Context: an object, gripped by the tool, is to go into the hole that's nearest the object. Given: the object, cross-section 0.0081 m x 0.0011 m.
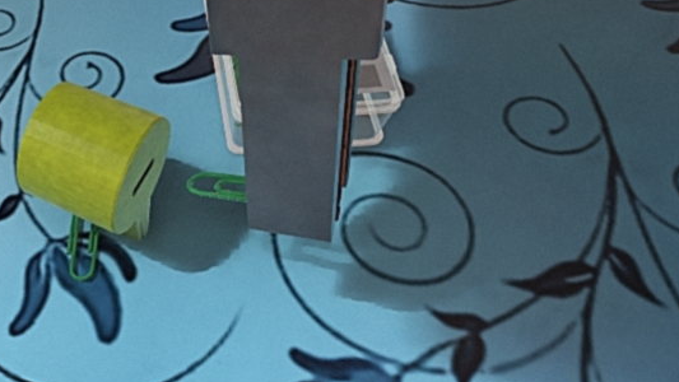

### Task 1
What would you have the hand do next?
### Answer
Tilt the object's tail end 13 degrees toward the bottom of the picture and 13 degrees to the far side, pivoting on its leading end. Turn it 17 degrees counterclockwise, as seen from its tail end. Shift the object 2.9 mm toward the bottom of the picture and 1.3 mm to the far side. Then push it straight in.
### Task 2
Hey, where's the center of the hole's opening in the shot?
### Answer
[143, 177]
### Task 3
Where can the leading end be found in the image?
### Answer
[187, 181]
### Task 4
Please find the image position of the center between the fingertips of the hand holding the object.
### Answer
[299, 200]
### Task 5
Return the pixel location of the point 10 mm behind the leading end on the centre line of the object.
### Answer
[231, 187]
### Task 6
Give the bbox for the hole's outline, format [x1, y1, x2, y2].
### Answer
[134, 161, 152, 193]
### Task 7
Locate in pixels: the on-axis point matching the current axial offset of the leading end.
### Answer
[183, 193]
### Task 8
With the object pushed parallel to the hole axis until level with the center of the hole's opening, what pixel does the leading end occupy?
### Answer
[146, 164]
